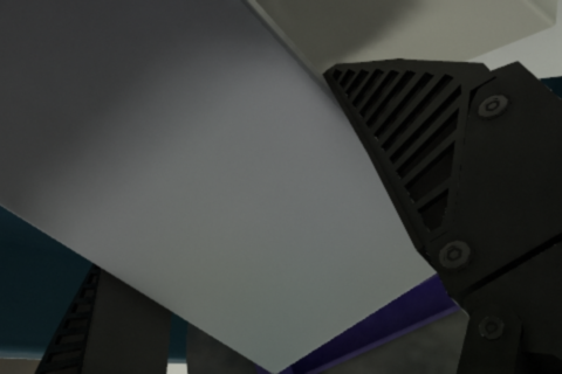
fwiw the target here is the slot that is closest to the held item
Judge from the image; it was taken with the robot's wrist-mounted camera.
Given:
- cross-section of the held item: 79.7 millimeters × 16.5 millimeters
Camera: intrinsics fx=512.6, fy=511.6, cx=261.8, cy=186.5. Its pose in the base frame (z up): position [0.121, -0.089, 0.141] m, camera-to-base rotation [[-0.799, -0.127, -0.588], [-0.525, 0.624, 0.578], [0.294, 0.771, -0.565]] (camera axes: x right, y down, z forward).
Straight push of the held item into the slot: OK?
No. Tilt the held item's tail end 19° to the right and 16° toward the bottom of the picture, pivoting on its leading end. Then guide it straight in.
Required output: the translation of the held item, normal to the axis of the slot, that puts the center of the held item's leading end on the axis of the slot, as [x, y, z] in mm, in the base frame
[0.3, 0.4, 0.1]
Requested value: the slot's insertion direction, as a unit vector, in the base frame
[-0.85, 0.53, 0.00]
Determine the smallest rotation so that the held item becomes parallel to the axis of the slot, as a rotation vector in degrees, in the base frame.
[-12, -19, -13]
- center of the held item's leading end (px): [360, 302]
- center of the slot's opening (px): [371, 315]
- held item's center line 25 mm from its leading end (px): [315, 264]
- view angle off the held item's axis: 45°
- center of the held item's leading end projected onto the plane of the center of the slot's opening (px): [372, 315]
